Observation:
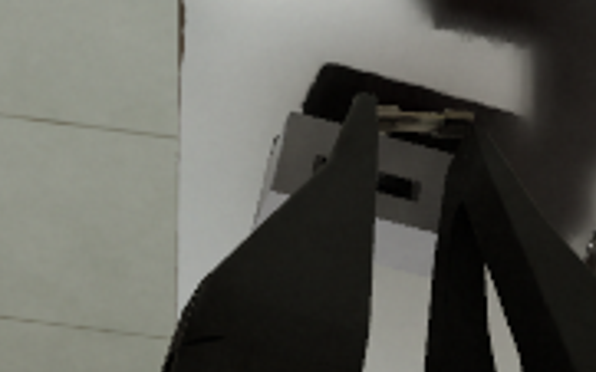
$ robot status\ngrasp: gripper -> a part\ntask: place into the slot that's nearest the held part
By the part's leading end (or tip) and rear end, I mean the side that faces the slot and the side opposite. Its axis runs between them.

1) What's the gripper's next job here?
Swing the part's rear end 6 degrees toward the top of the picture, pivoting on its leading end. Roll it 12 degrees clockwise, as seen from its rear end. Shift the part 3 mm toward the top of the picture. Then push it straight in.
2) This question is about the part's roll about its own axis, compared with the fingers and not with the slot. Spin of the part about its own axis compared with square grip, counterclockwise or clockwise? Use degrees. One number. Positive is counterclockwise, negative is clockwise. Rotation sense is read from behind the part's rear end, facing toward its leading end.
13
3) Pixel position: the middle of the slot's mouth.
[367, 178]
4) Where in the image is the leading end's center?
[408, 130]
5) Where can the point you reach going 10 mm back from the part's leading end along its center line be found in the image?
[422, 114]
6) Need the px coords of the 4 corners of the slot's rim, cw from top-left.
[323, 157], [413, 181], [411, 199], [319, 175]
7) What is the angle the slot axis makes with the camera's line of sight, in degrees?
25
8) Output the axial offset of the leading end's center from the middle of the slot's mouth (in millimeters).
33
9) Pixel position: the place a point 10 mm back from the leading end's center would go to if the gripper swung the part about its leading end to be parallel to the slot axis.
[422, 109]
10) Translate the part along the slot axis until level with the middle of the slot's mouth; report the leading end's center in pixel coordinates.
[368, 190]
